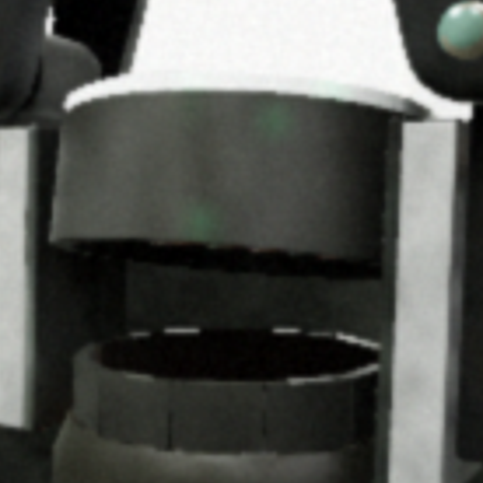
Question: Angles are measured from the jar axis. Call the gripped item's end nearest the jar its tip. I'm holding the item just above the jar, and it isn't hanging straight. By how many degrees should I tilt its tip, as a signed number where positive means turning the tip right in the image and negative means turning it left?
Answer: 6°
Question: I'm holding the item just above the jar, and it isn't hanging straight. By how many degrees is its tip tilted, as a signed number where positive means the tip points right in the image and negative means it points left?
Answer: -6°
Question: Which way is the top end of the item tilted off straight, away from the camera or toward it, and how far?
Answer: Away from the camera, 9 degrees
